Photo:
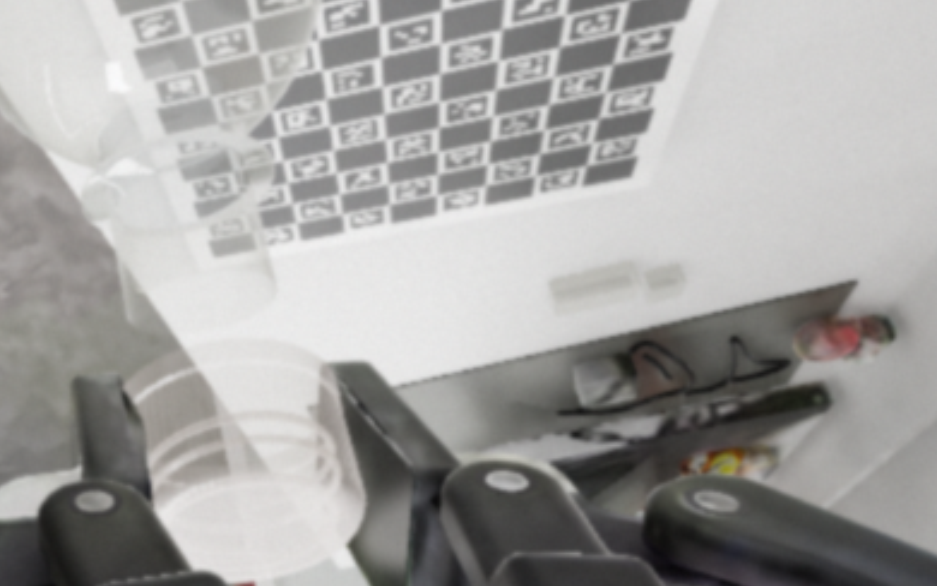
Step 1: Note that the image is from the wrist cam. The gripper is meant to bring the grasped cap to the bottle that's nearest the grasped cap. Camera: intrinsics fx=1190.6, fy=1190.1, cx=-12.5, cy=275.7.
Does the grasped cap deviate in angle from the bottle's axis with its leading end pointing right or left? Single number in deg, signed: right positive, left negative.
1
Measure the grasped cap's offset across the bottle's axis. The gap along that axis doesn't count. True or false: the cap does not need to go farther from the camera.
False
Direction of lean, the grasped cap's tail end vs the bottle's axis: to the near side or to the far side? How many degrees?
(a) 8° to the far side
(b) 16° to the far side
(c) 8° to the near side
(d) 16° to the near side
d
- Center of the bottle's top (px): [179, 199]
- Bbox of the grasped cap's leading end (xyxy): [112, 337, 337, 466]
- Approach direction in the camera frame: [-0.12, -0.89, 0.43]
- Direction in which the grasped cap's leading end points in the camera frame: [-0.03, -0.75, 0.66]
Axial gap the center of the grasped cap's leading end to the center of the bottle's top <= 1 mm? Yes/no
No
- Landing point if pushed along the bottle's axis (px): [172, 167]
